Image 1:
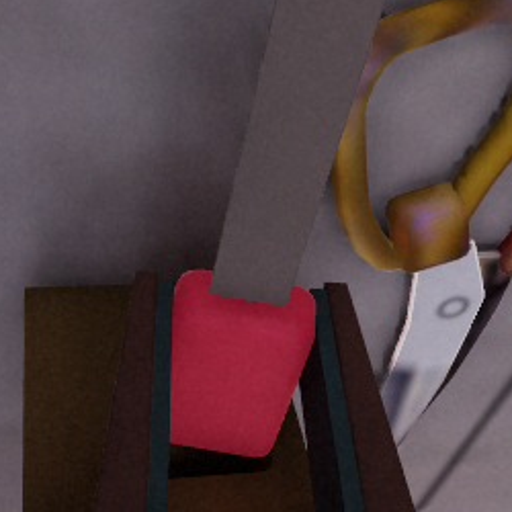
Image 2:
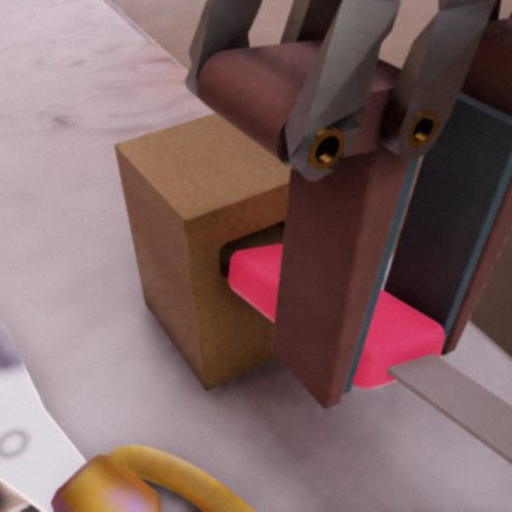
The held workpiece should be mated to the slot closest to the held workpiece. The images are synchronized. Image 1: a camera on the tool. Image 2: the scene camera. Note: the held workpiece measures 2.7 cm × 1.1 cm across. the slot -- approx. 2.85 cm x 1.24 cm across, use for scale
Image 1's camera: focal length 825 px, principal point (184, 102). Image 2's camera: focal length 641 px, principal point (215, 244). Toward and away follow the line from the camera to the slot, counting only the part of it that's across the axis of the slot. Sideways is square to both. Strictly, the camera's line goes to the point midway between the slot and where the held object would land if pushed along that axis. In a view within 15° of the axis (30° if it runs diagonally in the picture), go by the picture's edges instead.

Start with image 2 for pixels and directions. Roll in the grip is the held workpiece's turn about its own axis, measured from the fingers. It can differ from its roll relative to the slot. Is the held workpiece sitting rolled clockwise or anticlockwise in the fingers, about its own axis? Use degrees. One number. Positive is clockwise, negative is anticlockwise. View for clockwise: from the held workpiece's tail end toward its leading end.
6
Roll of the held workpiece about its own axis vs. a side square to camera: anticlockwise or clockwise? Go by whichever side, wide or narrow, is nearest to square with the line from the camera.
Anticlockwise
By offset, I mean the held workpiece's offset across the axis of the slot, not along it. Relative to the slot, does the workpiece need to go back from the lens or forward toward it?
Forward toward the lens, 2.3 mm.
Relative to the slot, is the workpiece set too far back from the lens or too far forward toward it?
Too far back from the lens, 2.3 mm.
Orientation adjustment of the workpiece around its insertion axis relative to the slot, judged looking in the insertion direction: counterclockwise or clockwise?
counterclockwise
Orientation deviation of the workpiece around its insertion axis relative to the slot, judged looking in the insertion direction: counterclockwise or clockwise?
clockwise
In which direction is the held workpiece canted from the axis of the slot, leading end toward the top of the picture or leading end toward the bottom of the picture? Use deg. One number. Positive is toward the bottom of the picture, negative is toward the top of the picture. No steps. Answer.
7
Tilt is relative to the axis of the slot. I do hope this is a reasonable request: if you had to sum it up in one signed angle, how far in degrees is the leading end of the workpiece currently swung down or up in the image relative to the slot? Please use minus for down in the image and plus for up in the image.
-7°
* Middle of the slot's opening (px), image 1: (209, 449)
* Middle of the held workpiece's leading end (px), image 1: (213, 431)
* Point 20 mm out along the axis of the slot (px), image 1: (222, 399)
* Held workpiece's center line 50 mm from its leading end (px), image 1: (241, 319)
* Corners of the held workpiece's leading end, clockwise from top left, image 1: (165, 401), (266, 418), (263, 461), (158, 444)
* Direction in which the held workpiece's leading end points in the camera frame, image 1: [-0.08, 0.70, 0.71]
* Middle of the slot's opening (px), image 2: (262, 246)
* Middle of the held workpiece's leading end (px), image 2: (261, 260)
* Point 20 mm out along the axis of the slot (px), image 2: (302, 284)
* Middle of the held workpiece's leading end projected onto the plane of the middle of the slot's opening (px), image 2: (259, 257)
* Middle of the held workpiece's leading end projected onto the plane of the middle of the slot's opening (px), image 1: (212, 434)
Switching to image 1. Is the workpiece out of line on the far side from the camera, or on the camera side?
On the far side from the camera, 3.8 mm.
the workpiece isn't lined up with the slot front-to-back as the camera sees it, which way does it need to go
forward, toward the camera
